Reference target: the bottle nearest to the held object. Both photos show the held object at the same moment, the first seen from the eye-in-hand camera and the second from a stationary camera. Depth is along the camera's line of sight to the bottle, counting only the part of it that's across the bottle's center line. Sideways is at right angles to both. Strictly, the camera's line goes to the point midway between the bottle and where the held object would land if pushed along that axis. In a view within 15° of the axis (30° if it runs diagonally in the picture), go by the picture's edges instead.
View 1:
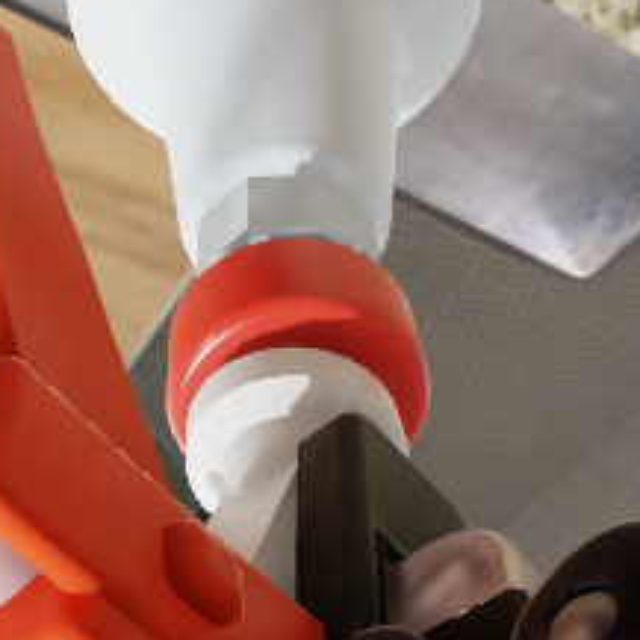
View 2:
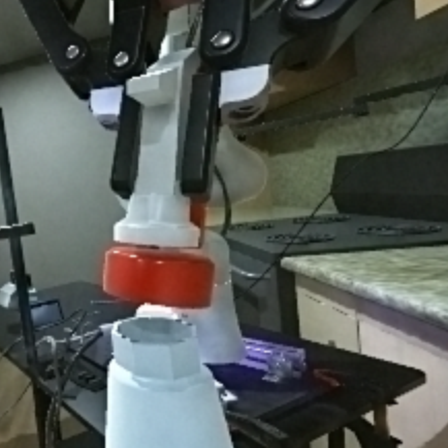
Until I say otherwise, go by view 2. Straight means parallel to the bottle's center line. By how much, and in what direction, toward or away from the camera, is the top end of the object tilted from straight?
6° away from the camera

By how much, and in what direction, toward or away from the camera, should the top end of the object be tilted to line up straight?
6° toward the camera

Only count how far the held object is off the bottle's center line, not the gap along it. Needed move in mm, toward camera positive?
1 mm

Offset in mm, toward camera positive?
-1 mm

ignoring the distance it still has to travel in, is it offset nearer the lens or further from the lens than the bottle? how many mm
further from the lens, 1 mm

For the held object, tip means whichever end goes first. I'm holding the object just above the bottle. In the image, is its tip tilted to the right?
No

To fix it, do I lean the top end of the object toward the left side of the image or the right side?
Left side

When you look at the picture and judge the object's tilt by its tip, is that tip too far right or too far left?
The tip is too far left.

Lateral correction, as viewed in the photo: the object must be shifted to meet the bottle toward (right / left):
Left

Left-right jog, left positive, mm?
1 mm

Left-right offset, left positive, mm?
-1 mm
